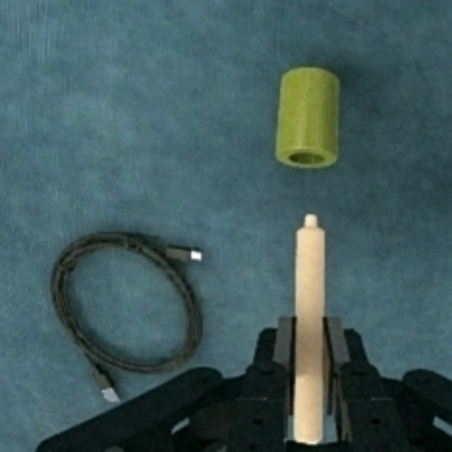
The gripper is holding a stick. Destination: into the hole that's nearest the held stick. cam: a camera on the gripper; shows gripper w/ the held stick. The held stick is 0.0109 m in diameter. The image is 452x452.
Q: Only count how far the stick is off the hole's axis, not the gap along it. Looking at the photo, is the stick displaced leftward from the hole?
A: No
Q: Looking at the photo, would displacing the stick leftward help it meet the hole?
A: Yes
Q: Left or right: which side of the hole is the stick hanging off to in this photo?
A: right
